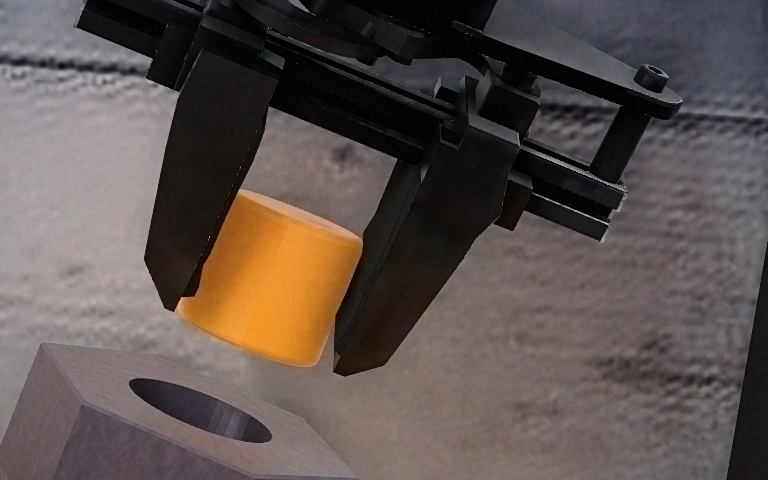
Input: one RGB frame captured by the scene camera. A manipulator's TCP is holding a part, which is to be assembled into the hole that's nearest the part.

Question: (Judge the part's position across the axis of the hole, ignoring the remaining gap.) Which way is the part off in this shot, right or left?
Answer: It's off to the right.

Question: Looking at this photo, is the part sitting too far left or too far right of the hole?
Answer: It's sitting too far right.

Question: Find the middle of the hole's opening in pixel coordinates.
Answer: x=200, y=409

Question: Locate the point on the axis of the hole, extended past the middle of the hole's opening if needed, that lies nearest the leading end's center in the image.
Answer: x=231, y=334

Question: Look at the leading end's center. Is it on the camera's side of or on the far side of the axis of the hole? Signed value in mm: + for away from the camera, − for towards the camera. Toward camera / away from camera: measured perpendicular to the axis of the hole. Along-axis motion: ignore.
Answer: 0.3

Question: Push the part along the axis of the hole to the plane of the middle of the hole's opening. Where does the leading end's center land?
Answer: x=215, y=415

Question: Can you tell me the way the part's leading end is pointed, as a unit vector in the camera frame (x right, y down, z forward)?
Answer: [-0.37, 0.92, 0.08]

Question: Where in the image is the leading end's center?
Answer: x=245, y=339

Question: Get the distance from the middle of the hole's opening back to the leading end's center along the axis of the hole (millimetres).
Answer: 15.2

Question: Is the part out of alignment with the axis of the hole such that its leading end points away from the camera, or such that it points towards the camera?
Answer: Towards
